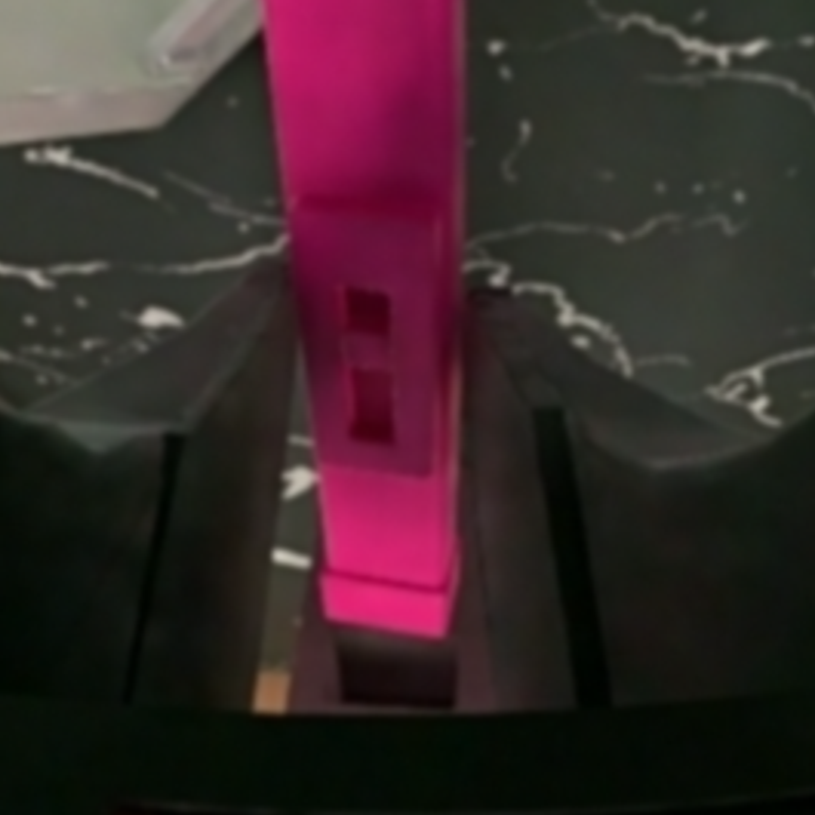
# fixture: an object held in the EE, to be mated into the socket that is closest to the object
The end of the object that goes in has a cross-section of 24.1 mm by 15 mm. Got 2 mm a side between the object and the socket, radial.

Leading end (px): (392, 598)
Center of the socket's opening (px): (392, 668)
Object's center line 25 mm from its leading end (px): (390, 527)
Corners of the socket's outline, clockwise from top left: (332, 625), (461, 633), (456, 711), (320, 702)
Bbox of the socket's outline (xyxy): [320, 625, 461, 711]
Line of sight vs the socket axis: 28°
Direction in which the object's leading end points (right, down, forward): [0.09, 0.77, 0.63]
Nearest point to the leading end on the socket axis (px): (390, 622)
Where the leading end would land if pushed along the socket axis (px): (394, 645)
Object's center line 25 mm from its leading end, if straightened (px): (389, 527)
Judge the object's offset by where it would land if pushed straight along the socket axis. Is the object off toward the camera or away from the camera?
away from the camera
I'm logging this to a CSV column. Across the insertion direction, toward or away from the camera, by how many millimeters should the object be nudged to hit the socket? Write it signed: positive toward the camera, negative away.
5.6
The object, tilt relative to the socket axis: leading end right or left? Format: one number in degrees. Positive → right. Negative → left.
-1
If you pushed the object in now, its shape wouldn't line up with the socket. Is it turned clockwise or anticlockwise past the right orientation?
It's turned clockwise past it.
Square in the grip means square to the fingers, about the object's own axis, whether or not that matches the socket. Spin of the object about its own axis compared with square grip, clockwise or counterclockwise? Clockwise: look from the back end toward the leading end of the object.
Clockwise
